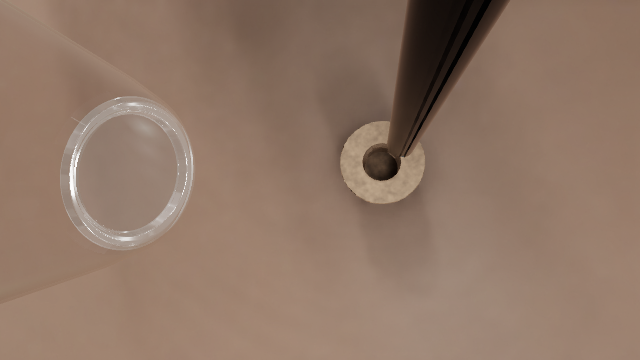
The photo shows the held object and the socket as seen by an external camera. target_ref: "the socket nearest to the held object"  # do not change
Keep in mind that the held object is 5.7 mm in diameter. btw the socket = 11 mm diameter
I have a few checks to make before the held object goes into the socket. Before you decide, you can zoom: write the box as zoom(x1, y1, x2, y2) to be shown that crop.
zoom(340, 100, 470, 230)
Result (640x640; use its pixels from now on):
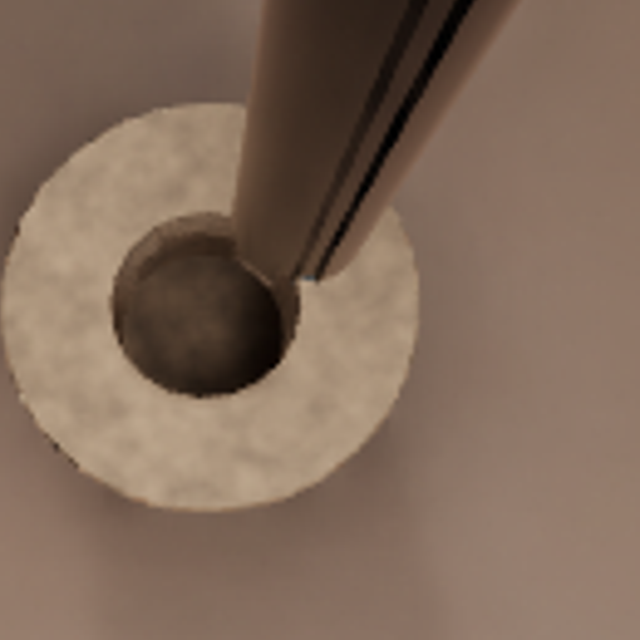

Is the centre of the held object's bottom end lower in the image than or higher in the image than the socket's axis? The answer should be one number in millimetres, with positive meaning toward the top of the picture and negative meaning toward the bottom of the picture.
+0.7

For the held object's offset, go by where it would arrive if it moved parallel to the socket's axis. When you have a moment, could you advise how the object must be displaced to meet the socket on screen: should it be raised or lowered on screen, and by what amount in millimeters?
Lowered, 0.7 mm

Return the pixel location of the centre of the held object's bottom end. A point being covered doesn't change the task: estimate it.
(299, 220)

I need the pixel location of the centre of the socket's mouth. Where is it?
(204, 304)

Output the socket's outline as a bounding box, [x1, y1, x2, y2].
[111, 213, 299, 396]

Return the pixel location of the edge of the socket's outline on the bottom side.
(205, 398)

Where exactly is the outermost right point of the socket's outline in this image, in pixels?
(301, 302)

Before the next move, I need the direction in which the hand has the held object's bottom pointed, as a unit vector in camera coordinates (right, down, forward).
[0.19, 0.08, 0.98]

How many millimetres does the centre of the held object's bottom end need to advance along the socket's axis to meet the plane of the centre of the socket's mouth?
Can't tell exactly when looking along the axis: roughly 15 to 26 mm. A look from the side would help.

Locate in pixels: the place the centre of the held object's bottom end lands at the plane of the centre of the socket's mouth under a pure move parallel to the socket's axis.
(270, 290)

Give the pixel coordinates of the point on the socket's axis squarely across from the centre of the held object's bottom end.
(209, 239)
